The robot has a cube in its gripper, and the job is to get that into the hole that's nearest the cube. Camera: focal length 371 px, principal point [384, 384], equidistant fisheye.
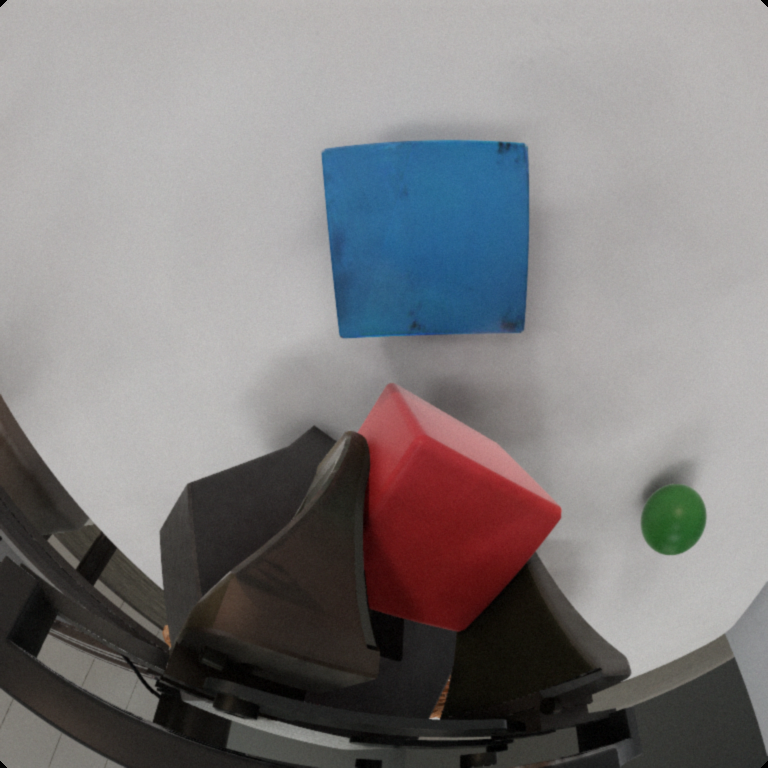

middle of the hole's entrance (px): [352, 579]
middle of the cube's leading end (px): [383, 563]
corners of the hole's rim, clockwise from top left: [307, 496], [406, 553], [402, 662], [272, 613]
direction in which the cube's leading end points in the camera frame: [-0.53, 0.84, 0.15]
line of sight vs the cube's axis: 59°
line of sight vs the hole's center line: 44°
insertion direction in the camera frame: [-0.64, 0.65, 0.40]
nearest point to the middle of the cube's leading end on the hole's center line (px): [386, 559]
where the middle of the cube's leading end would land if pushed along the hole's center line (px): [348, 583]
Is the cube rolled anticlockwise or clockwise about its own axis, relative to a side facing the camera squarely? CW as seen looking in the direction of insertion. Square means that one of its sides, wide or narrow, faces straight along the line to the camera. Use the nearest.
anticlockwise
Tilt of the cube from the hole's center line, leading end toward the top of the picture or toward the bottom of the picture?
down
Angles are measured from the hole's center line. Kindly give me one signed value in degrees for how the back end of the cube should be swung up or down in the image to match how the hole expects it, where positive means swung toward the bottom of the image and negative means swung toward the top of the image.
+17°
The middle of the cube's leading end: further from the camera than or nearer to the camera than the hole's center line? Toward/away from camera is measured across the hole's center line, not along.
nearer
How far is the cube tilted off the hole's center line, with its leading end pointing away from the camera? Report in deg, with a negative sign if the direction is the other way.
-8
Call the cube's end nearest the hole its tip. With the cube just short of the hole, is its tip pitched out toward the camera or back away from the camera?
Out toward the camera
